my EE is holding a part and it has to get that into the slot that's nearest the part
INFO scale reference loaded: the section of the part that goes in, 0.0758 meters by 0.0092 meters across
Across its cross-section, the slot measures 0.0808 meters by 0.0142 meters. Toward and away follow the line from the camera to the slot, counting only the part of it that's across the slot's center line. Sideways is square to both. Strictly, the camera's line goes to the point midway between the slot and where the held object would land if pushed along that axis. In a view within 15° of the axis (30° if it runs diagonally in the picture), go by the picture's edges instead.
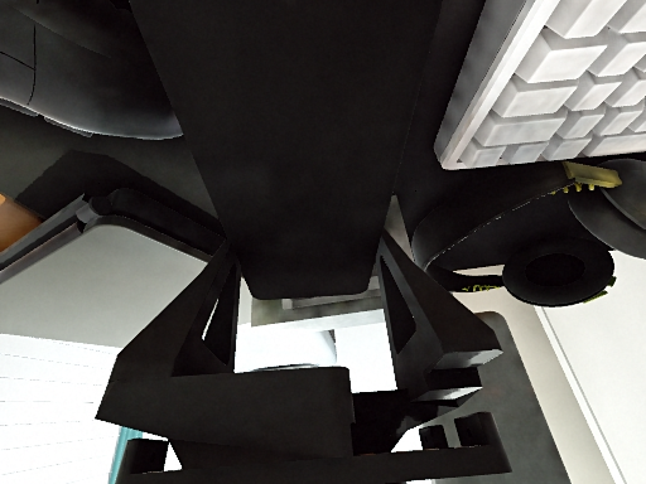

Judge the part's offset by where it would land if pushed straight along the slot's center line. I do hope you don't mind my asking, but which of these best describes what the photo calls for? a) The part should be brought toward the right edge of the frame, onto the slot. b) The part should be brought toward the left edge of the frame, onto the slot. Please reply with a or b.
a
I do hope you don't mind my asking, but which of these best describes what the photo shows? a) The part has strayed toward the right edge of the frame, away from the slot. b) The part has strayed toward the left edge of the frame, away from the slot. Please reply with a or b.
b
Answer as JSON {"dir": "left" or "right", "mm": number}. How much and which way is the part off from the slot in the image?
{"dir": "left", "mm": 16.8}
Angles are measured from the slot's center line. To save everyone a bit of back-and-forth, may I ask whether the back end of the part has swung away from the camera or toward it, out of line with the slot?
Away
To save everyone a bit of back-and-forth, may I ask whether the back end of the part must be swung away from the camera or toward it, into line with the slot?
Toward
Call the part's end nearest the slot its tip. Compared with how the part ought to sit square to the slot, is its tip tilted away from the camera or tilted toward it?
Toward it
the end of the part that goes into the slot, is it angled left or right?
left
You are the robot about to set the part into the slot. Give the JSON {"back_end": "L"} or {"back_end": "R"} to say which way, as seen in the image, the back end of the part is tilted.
{"back_end": "R"}
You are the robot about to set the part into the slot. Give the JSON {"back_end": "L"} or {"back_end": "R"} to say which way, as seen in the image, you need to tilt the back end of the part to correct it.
{"back_end": "L"}
